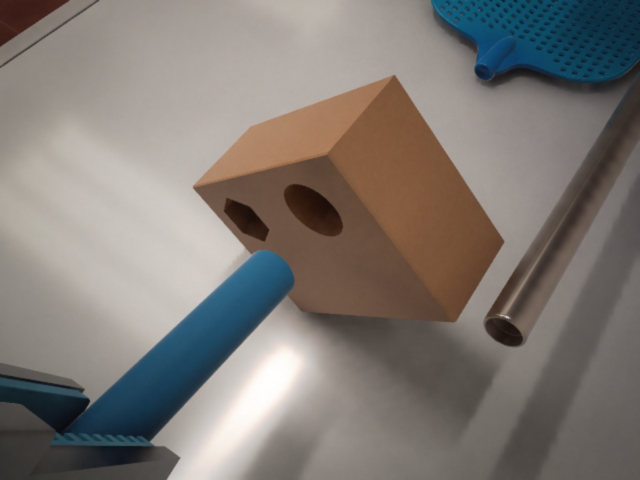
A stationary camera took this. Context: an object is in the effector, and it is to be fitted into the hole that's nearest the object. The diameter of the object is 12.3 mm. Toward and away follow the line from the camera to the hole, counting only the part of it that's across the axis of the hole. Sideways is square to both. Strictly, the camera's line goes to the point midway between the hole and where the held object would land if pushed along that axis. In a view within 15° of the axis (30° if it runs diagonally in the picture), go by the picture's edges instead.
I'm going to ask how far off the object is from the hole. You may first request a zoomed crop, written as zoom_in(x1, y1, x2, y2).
zoom_in(100, 160, 410, 470)
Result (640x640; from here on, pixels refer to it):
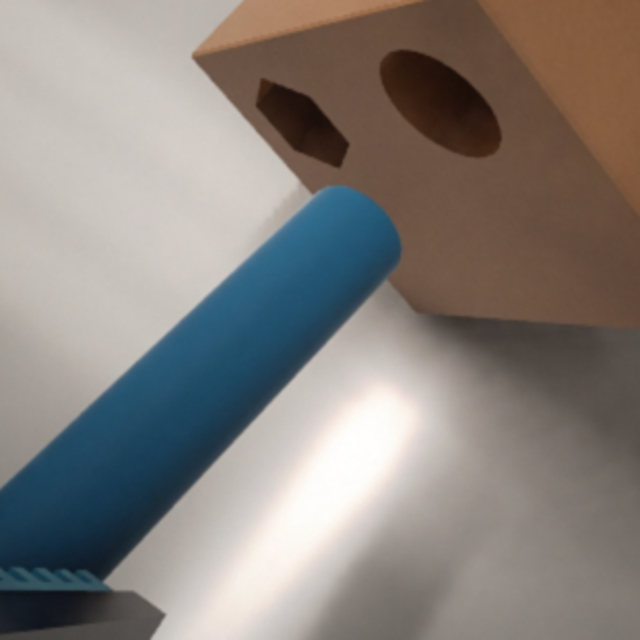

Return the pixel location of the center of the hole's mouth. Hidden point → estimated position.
x=439, y=105

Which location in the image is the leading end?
x=357, y=229

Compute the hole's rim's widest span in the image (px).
146

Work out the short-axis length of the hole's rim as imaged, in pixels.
70

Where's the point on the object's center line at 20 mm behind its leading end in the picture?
x=246, y=341

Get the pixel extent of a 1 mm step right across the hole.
8.7

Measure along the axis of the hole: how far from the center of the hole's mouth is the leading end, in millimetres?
17 mm

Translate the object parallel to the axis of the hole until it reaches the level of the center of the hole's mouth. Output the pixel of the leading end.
x=441, y=126

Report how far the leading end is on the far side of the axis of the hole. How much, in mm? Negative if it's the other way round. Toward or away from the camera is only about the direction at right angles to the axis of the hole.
4

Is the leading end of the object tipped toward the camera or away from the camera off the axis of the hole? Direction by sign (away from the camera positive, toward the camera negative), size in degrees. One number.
14

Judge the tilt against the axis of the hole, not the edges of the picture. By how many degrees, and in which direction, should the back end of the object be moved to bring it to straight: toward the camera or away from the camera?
14°, away from the camera
